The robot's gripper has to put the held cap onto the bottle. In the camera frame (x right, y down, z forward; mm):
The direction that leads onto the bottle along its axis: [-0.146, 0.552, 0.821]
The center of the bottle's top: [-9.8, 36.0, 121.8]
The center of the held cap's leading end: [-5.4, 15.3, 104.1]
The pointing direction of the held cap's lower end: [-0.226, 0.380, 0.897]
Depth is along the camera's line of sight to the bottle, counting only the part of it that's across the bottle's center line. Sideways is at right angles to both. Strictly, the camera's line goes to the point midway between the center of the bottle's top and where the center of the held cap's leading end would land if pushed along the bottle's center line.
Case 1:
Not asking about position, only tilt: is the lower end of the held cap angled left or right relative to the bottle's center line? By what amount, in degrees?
Left, 7°

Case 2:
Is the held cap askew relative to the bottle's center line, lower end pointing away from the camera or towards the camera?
Away

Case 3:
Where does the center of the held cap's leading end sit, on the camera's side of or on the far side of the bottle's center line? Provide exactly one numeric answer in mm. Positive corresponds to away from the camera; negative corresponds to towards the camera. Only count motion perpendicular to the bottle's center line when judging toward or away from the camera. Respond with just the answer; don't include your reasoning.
7.3
